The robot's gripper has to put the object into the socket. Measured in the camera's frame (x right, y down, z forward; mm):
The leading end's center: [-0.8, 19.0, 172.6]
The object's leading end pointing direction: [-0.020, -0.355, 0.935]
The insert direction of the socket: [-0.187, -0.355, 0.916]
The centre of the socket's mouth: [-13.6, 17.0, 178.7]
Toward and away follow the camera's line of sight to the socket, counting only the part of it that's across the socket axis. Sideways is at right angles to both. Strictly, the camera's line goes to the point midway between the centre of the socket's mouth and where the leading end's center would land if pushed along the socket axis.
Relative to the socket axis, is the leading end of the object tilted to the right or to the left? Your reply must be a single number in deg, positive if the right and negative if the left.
9.1
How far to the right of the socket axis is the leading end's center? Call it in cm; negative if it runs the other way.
1.1
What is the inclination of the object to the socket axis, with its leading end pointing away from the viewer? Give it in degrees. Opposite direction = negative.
3.0
